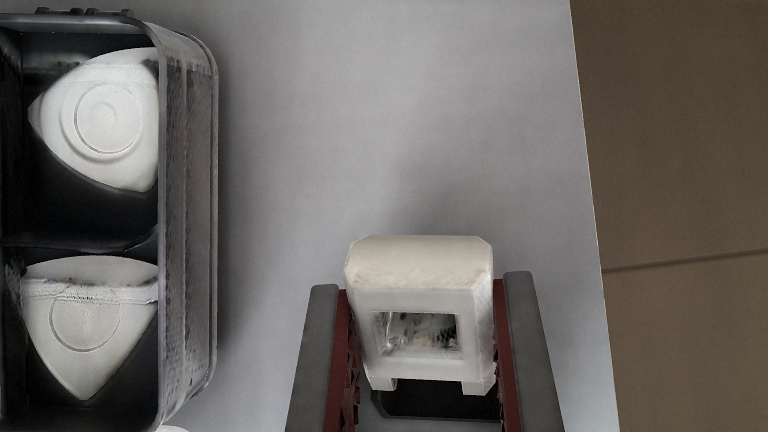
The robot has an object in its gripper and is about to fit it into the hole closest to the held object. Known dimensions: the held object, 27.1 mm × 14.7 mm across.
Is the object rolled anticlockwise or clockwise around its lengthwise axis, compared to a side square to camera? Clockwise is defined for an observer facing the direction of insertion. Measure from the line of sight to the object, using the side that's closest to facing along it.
clockwise

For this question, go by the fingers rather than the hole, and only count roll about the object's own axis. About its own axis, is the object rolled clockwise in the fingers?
yes

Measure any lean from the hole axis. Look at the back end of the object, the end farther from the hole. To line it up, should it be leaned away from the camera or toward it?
Away

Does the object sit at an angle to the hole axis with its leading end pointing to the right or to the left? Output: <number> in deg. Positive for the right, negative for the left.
6

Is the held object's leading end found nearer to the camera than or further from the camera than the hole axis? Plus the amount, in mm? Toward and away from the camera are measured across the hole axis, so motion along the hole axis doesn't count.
0 mm

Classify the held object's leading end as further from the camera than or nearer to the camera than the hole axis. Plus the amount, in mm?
0 mm

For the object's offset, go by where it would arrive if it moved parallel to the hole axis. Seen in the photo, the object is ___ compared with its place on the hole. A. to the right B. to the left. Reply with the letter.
B

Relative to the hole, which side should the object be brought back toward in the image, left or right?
Right

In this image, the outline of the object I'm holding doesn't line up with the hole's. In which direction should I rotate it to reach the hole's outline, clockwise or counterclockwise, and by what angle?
Counterclockwise, 6°.

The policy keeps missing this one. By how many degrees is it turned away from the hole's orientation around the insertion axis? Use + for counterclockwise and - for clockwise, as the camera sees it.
-6°

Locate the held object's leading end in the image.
(432, 375)

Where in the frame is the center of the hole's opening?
(445, 388)

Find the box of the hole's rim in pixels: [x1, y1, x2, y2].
[377, 359, 513, 419]

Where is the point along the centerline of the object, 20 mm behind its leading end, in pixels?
(422, 309)

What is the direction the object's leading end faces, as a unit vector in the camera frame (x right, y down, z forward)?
[0.13, 0.77, 0.63]

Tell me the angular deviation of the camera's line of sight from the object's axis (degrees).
39

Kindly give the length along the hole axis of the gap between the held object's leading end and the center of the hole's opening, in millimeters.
4

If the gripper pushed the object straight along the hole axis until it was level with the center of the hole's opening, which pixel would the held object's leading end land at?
(431, 389)

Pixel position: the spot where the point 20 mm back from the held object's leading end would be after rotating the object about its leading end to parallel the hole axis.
(434, 303)

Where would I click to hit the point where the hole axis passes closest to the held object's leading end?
(445, 374)

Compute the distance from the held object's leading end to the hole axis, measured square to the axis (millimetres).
3
